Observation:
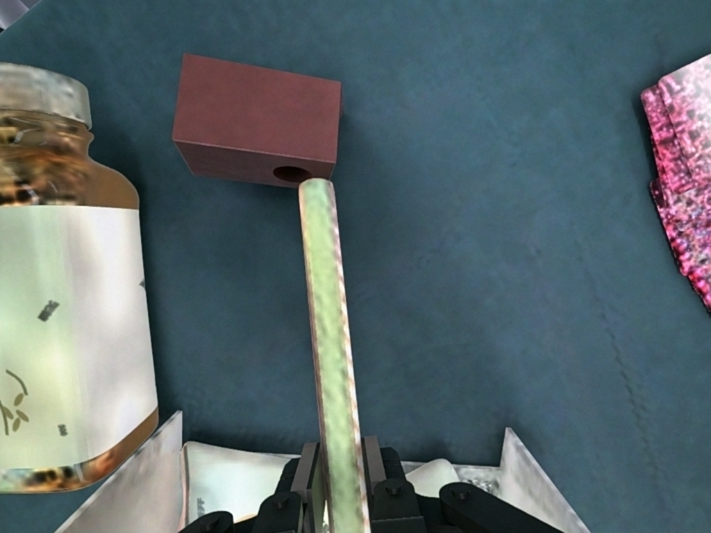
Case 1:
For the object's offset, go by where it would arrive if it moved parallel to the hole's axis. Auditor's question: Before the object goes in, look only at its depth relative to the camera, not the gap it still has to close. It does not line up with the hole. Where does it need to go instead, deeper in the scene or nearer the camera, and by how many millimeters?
Deeper in the scene, 3.0 mm

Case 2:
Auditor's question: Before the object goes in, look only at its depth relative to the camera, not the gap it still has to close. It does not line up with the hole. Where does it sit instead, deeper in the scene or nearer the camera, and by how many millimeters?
Nearer the camera, 3.0 mm

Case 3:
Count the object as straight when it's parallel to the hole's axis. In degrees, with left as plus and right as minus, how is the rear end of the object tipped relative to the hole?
-9°

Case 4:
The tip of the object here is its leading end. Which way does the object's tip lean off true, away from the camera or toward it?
Toward

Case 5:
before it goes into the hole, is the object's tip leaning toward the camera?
yes

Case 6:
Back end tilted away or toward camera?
away

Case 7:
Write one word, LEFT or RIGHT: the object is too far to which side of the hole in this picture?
RIGHT

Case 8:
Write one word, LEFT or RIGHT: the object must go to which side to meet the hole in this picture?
LEFT

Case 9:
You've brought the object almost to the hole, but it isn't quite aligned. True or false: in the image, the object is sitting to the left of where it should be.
False
